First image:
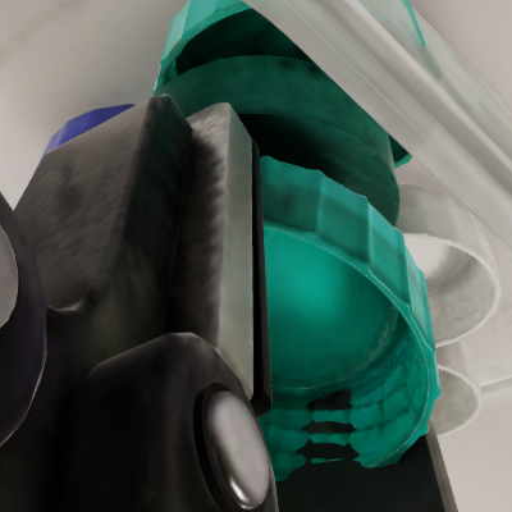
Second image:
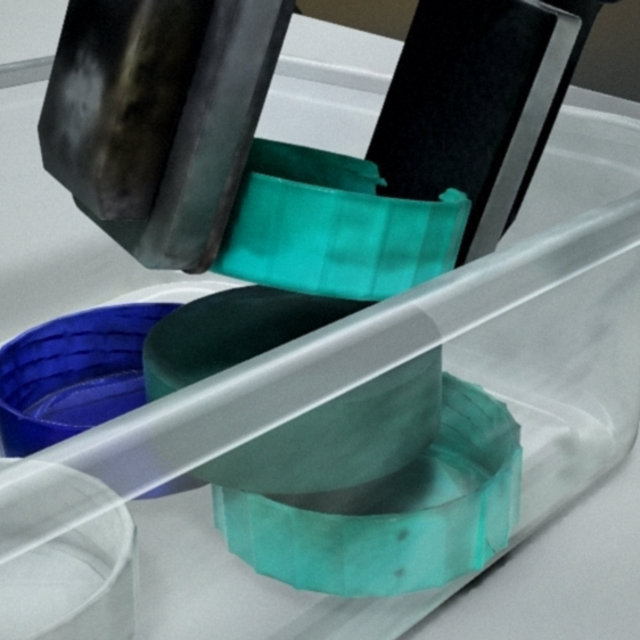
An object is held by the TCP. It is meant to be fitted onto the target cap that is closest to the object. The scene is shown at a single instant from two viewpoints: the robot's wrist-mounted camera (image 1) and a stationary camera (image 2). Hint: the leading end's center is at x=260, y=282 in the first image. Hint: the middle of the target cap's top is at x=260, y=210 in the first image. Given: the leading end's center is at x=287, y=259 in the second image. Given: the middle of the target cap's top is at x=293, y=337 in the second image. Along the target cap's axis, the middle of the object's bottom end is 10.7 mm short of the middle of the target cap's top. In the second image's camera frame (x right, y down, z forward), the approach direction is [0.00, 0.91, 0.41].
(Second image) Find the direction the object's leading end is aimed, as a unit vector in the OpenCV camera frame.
[-0.20, 0.95, 0.22]
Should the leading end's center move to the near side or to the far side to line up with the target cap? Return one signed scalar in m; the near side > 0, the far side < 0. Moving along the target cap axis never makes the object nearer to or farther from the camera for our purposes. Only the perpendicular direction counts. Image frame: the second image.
-0.0001
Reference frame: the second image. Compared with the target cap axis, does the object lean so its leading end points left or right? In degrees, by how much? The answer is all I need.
13° left
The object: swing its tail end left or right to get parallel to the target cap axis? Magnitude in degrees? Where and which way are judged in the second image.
13° left
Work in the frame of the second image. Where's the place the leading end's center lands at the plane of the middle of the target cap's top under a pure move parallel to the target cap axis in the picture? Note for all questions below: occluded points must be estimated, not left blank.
x=290, y=338
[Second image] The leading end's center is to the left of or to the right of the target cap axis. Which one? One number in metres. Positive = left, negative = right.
0.0004
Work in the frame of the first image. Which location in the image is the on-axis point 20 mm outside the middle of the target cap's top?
x=261, y=354
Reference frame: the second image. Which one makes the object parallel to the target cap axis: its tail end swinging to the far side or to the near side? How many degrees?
10° to the near side
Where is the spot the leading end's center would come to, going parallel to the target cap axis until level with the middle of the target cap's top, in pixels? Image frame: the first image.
x=260, y=212
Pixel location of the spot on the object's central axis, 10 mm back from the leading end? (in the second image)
x=303, y=179
